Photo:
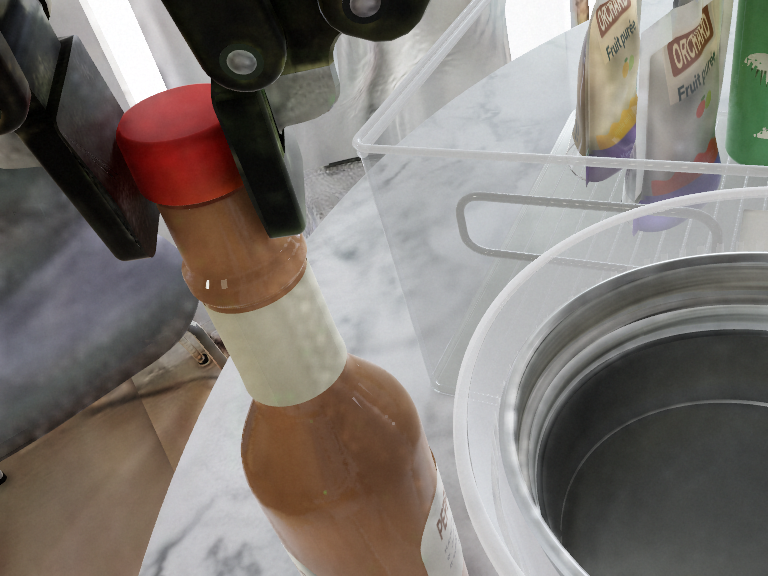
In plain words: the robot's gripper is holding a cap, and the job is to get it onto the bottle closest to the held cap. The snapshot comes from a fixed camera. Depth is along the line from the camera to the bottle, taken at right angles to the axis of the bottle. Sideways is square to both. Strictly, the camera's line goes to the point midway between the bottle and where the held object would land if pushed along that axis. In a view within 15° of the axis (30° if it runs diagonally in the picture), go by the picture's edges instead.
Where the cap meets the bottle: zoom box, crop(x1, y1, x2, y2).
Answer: crop(120, 90, 320, 290)
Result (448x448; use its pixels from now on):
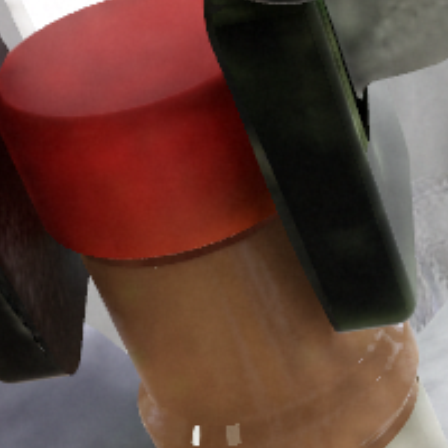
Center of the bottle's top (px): [196, 190]
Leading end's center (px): [182, 177]
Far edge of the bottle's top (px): [173, 138]
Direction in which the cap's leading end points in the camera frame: [0.13, 0.76, 0.64]
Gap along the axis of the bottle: 1 mm
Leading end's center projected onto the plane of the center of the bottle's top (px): [188, 191]
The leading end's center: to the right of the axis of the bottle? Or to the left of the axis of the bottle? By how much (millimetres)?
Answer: Left, 1 mm
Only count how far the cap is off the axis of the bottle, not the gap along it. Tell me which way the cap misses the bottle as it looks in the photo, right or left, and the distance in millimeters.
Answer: Left, 1 millimeter
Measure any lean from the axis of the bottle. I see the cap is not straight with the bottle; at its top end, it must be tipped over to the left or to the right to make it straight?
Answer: It must be tipped to the left.
